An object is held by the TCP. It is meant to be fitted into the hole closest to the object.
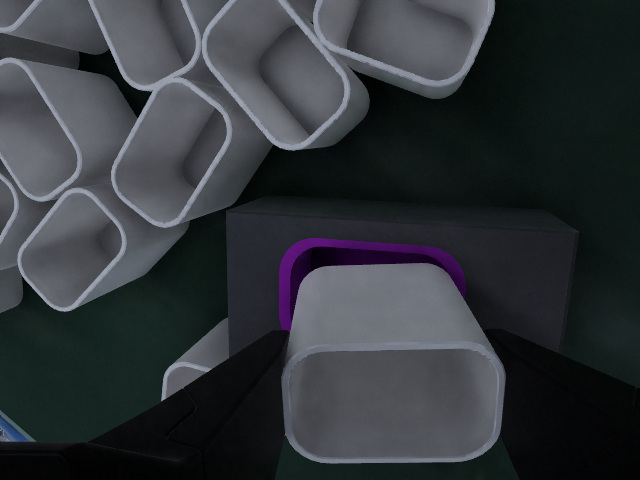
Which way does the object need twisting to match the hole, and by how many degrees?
Clockwise, 3°
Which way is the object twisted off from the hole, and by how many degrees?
Counterclockwise, 3°
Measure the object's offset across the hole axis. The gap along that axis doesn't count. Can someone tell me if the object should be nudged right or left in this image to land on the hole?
It should be nudged left.
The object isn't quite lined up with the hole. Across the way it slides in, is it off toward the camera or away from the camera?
toward
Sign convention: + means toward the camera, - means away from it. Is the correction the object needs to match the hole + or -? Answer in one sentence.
The correction is -.
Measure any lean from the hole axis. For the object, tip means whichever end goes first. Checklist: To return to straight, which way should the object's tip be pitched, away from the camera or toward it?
The tip should be pitched 2° away from the camera.
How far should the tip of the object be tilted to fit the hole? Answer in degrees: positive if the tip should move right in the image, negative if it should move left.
+12°
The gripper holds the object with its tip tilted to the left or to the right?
The tip is tilted to the left.
